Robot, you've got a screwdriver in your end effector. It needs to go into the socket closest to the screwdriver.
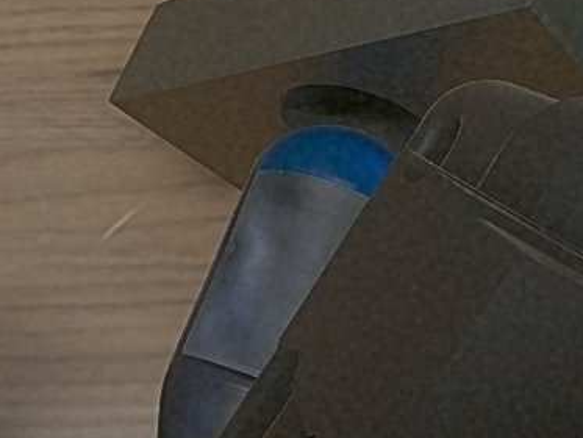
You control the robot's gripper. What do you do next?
It's lined up and straight, so slide it straight in.
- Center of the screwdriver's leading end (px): [355, 140]
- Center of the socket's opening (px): [359, 131]
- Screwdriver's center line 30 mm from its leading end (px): [304, 278]
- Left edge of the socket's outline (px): [277, 103]
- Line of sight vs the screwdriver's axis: 66.3 degrees
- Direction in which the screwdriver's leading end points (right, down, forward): [0.31, -0.81, 0.50]
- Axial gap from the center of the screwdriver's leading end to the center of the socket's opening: 2.1 mm
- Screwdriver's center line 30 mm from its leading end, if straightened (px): [308, 279]
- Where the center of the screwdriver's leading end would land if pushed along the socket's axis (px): [358, 131]
